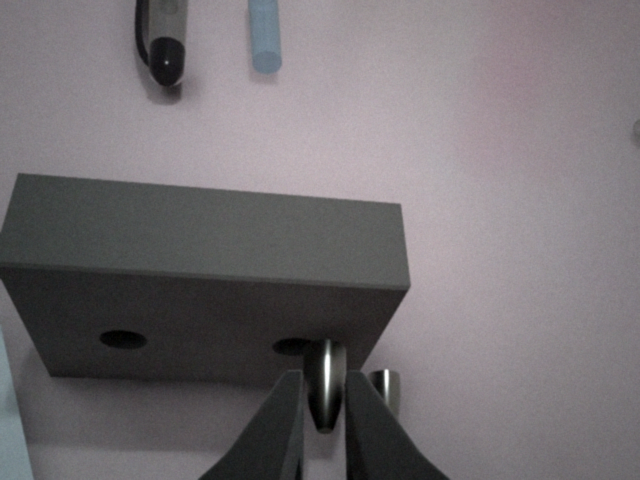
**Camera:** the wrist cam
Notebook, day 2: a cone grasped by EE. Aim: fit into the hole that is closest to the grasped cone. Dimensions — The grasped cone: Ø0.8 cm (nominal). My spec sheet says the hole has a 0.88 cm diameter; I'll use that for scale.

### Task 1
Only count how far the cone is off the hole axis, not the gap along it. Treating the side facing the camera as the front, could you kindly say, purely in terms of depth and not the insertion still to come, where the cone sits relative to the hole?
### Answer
In front of it

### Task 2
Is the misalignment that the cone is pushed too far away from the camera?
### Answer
No

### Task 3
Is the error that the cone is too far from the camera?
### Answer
No

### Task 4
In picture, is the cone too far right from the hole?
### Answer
Yes

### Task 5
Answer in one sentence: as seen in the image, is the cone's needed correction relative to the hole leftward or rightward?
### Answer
Its needed correction is leftward.

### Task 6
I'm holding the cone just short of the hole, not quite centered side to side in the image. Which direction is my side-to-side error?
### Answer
Rightward.

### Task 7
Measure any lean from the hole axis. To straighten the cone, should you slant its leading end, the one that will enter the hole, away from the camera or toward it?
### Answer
toward

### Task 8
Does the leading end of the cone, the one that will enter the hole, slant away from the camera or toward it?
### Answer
away

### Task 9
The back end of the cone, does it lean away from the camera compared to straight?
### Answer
No
